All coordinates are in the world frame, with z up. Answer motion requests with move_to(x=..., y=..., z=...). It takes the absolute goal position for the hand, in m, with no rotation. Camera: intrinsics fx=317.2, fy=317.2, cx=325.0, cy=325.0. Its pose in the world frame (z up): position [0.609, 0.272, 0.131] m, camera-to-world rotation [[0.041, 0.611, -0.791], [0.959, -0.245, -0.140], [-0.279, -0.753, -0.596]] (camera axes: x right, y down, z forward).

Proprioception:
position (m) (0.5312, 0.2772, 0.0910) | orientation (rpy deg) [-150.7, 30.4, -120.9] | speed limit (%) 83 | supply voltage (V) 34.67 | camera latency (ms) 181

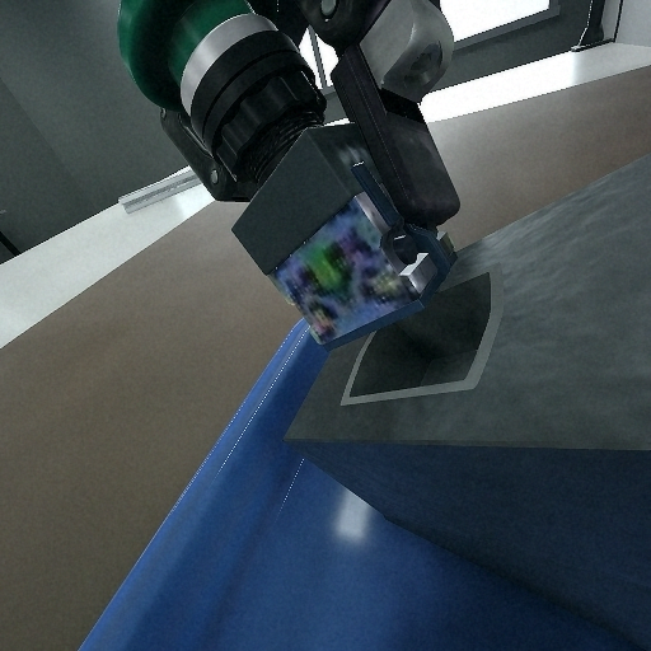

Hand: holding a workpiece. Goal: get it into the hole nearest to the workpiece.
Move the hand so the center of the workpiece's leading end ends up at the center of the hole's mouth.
move_to(x=0.5348, y=0.2810, z=0.0817)

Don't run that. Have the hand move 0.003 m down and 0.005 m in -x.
move_to(x=0.5262, y=0.2772, z=0.0880)
